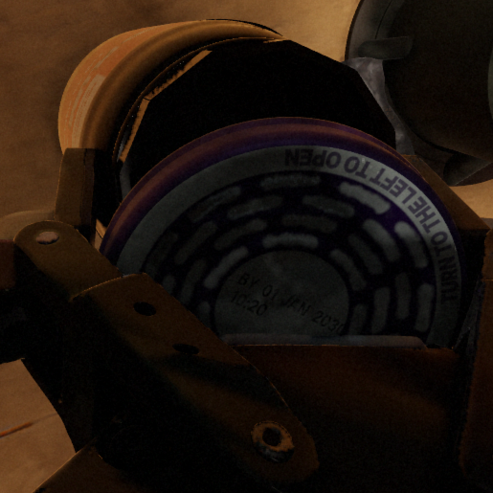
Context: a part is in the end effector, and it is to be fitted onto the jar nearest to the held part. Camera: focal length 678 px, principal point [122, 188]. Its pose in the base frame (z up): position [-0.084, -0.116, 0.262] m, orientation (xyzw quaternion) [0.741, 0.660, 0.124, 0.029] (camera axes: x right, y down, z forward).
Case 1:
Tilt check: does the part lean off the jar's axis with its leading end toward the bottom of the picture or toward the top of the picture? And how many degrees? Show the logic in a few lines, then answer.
Leading end at [271, 290]
10 mm back along its center line: [285, 318]
If it were straight, that would be at [292, 310]
The difference has a component of 7.9 px toward the bottom of the picture
At about 5.42 px/mm, that's 7.9 / 5.42 = 1.5 mm
Its back end leans asin(1.5 / 10) = 9° that way, so its leading end points toward the top of the picture
So: Up, 9°

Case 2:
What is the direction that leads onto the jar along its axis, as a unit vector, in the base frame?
[0.00, 0.00, -1.00]

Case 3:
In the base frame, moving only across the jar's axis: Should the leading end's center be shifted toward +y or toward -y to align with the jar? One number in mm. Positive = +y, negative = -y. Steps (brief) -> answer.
Move to the right ≈ 3.8 mm, along [0.10, 0.99, 0.00]
Move toward the bottom of the picture ≈ -16.0 mm, along [0.99, -0.10, 0.00]
y: 3.8 × 0.99 + -16.0 × -0.1 = 5.4 mm
So: 5.4

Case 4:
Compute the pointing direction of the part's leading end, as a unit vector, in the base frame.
[-0.13, 0.13, -0.98]

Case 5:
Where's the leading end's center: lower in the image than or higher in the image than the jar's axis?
Lower

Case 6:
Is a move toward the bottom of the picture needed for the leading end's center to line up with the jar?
No

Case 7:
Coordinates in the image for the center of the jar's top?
[264, 188]

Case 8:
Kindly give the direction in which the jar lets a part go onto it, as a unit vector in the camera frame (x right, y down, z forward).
[-0.15, -0.21, 0.97]

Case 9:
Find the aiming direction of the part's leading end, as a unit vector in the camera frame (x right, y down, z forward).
[-0.02, -0.35, 0.94]

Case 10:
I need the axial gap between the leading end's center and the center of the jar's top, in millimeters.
16.2 mm

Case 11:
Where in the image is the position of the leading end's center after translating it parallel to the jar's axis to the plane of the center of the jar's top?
[244, 262]
